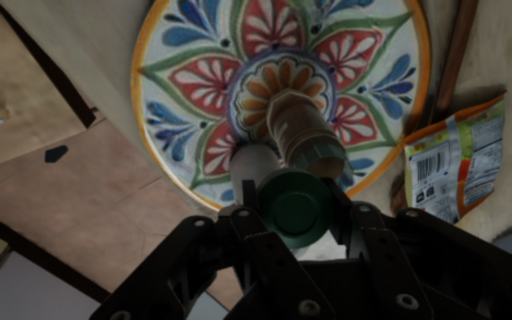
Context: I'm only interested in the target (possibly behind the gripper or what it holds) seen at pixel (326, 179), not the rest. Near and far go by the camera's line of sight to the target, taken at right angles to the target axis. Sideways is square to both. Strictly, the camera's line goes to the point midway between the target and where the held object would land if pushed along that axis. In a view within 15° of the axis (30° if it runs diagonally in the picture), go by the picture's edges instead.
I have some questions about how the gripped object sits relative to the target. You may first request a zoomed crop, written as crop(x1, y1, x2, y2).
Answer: crop(160, 50, 420, 310)
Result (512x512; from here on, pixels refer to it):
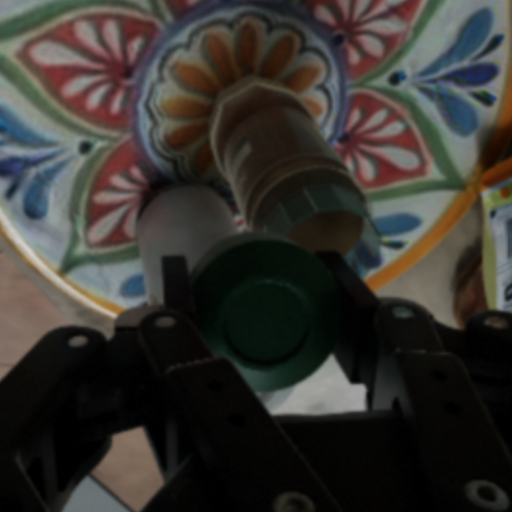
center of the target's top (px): (328, 254)
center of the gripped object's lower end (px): (254, 300)
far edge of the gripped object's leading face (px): (285, 359)
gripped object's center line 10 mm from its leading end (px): (261, 312)
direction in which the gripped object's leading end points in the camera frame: [-0.06, -0.17, 0.98]
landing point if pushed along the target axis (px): (243, 267)
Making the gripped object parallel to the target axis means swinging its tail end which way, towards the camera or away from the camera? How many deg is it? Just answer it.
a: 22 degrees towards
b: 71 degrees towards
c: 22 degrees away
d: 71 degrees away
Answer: c
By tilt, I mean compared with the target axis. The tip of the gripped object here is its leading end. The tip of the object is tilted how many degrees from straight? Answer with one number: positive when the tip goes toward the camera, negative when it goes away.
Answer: -22°
